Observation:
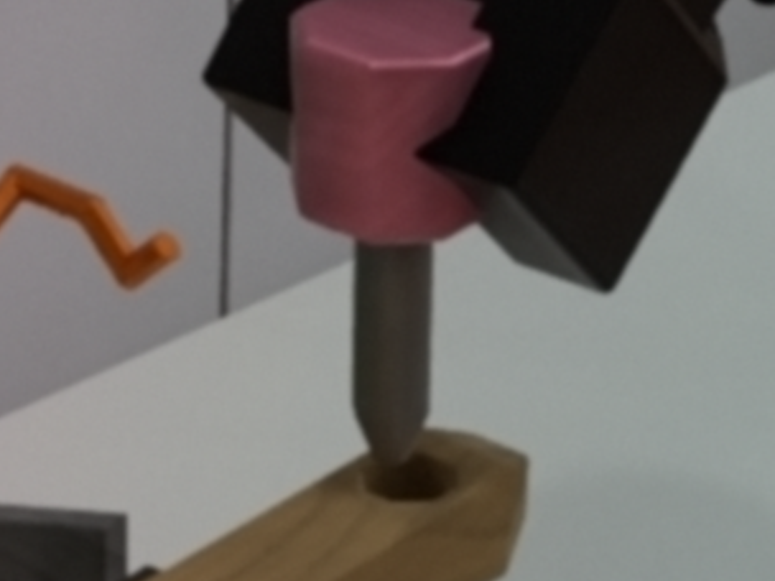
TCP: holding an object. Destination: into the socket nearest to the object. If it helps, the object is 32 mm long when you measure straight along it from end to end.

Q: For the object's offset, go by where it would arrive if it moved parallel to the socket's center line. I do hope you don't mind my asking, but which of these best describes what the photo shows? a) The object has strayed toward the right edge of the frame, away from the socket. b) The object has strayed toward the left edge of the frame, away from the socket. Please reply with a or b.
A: b

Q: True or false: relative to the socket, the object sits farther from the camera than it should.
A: False

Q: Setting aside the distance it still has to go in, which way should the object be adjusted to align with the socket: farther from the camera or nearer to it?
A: Farther
